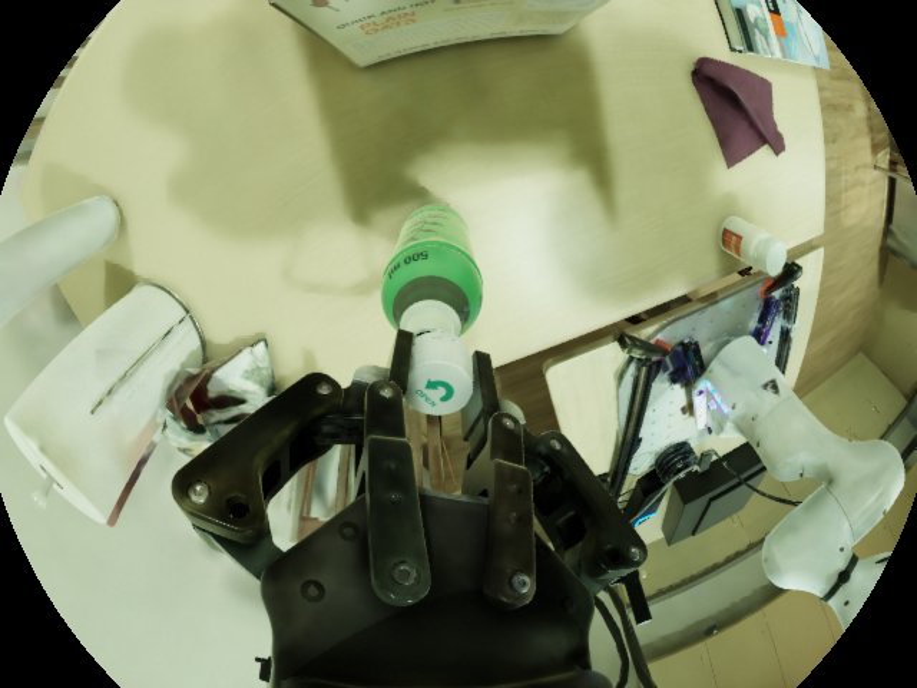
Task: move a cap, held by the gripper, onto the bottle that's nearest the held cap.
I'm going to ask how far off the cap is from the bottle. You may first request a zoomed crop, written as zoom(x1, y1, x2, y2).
zoom(390, 260, 540, 410)
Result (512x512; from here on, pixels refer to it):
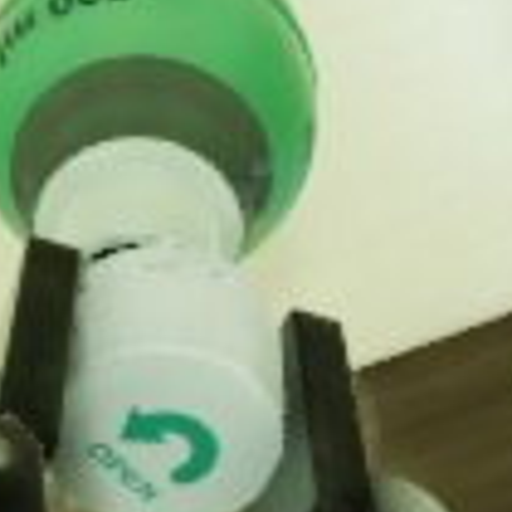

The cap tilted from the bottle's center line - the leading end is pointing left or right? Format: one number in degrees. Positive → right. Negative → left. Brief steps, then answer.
Leading end at (163, 342)
20 mm back along its center line: (161, 444)
If it were straight, that would be at (162, 443)
The difference has a component of 1.1 px left
At about 8.44 px/mm, that's 1.1 / 8.44 = 0.1 mm
Its rear end leans asin(0.1 / 20) = 0° that way
Answer: 0

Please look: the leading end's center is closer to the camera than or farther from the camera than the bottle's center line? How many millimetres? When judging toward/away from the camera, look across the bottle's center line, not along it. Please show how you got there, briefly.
Leading end at (163, 342), bottle at (134, 308)
Gap along the axis ≈ 10.6 mm
Pushed straight on, it lands at (163, 296)
Its miss has a component of 12.9 px closer to the camera
Scale that way ≈ 5.82 px/mm
Offset = 12.9 / 5.82 = 2.2 mm
Answer: closer, 2.2 mm

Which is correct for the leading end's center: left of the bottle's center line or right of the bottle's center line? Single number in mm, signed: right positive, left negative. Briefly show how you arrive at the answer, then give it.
Leading end at (163, 342), bottle at (134, 308)
Gap along the axis ≈ 10.6 mm
Pushed straight on, it lands at (163, 296)
Its miss has a component of 28.3 px right
Scale that way ≈ 7.11 px/mm
Offset = 28.3 / 7.11 = 4.0 mm
Answer: 4.0

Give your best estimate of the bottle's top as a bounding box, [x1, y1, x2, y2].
[45, 231, 224, 378]

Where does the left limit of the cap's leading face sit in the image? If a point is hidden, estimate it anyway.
(47, 338)

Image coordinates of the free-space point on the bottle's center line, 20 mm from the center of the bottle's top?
(131, 399)

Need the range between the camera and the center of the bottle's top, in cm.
16.0 cm

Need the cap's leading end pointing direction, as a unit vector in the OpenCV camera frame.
[-0.04, -0.57, 0.82]

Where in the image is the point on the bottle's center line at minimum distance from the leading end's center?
(132, 354)
